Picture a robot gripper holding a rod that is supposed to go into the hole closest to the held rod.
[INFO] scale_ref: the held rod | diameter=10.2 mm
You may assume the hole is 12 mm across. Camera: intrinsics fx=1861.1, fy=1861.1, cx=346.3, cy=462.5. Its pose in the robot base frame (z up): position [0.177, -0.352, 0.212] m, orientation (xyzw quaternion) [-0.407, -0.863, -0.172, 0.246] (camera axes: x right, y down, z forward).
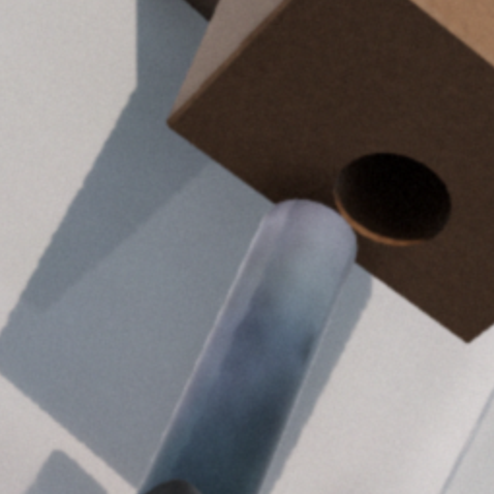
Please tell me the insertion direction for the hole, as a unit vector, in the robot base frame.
[-0.88, 0.00, -0.48]

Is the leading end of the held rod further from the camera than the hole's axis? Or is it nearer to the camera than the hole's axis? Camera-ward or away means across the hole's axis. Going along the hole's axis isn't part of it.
further

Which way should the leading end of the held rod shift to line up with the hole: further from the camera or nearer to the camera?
nearer

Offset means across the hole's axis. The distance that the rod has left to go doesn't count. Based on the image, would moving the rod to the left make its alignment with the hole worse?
Yes

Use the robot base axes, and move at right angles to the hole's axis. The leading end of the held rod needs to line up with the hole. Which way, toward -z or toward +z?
+z

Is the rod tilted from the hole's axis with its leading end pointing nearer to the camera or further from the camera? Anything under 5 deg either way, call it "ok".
ok

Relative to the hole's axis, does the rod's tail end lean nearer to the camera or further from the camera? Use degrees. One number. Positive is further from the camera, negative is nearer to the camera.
2

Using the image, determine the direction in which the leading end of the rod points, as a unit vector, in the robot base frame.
[-0.91, 0.02, -0.42]

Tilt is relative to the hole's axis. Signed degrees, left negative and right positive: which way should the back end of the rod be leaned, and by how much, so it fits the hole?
+3°

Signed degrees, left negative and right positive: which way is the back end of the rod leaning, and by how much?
-3°
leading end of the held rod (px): (311, 232)
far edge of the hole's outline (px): (378, 242)
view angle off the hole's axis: 42 deg
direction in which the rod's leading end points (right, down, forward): [0.28, -0.74, 0.61]
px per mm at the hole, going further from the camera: 7.5
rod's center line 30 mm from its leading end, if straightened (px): (239, 447)
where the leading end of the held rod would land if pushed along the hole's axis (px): (316, 217)
